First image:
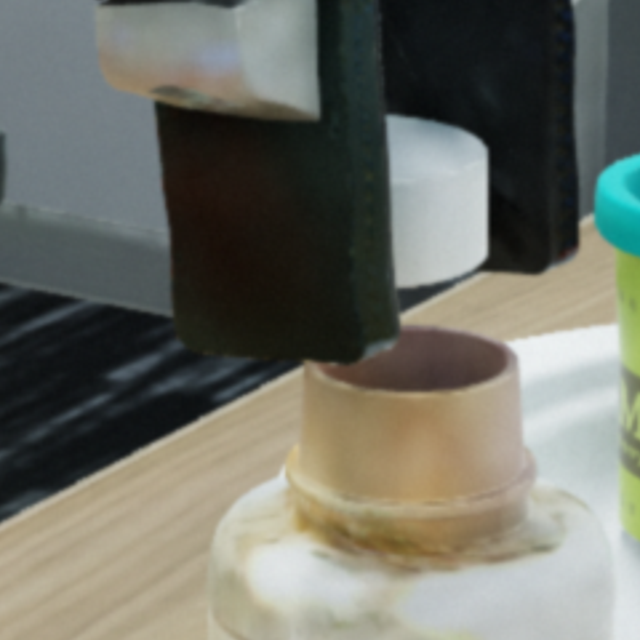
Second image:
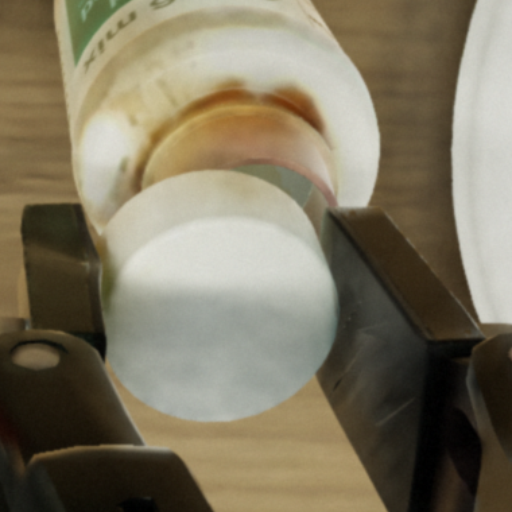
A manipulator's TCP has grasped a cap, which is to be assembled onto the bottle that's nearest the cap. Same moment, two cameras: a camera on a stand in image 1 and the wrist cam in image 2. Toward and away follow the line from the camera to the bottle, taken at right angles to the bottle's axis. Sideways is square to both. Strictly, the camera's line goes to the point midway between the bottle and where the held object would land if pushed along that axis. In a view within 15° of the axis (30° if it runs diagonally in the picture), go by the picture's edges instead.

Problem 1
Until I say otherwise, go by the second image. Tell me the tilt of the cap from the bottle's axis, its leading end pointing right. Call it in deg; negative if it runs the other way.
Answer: -1.1

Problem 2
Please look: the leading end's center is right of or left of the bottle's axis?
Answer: Left

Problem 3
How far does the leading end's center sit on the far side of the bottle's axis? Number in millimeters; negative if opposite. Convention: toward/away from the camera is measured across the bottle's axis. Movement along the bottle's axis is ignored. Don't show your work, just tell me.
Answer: -5.0

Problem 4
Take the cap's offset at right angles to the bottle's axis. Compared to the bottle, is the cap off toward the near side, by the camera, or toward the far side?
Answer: Toward the near side, 5.0 mm.
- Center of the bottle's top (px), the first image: (411,359)
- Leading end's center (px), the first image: (350,254)
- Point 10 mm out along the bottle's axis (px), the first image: (412,266)
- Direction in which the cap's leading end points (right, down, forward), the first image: [0.02, 0.94, 0.35]
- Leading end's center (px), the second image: (204,272)
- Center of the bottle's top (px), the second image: (254,235)
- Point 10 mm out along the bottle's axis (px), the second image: (269,275)
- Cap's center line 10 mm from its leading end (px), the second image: (219,317)
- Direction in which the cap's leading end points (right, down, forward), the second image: [-0.01, -0.42, 0.91]
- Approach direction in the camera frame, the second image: [0.01, -0.41, 0.91]
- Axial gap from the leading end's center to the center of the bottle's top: 13.2 mm
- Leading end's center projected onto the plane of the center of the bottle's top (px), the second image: (188,219)
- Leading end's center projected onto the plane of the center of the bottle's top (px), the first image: (350,378)

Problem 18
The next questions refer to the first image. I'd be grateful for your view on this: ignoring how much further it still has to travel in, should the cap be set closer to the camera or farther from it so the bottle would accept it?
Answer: farther
